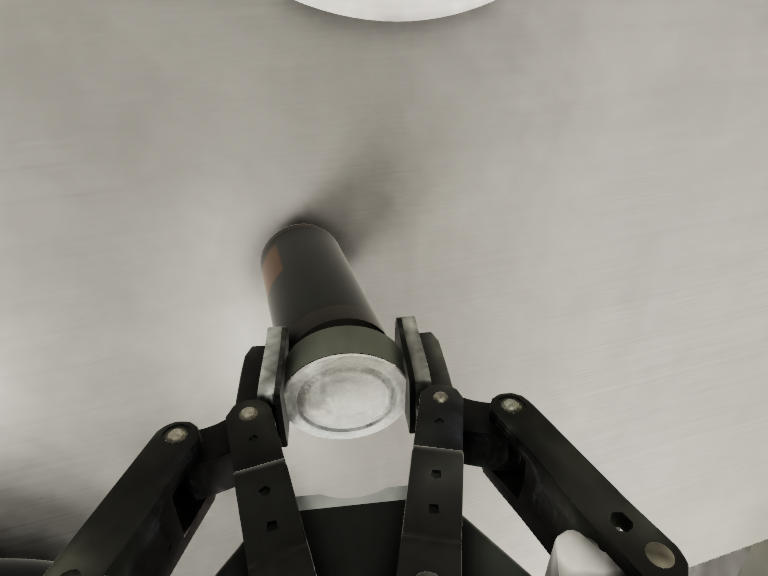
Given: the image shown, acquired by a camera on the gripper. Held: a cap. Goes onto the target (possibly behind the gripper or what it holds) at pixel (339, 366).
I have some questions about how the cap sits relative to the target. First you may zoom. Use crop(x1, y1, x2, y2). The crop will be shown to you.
crop(210, 220, 440, 450)
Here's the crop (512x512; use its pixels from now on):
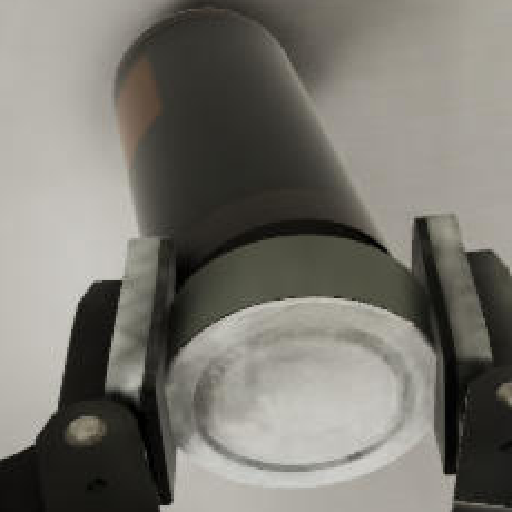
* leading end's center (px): [299, 334]
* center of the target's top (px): [289, 326]
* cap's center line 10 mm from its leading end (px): [303, 386]
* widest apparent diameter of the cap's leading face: 270 px
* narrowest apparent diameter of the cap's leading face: 184 px
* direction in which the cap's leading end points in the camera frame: [-0.12, -0.62, 0.77]
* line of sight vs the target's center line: 39 deg
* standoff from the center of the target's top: 10.3 mm
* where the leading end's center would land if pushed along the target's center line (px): [284, 295]
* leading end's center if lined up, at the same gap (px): [303, 366]
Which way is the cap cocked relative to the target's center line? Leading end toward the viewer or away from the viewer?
toward
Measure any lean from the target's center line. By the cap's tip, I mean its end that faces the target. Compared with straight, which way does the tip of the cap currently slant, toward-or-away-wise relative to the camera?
Toward the camera
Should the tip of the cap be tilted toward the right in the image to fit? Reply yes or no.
no
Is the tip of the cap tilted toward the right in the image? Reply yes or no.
yes
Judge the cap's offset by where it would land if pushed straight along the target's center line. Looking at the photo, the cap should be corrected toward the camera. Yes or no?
No
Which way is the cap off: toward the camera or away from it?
Toward the camera, 6.2 mm.
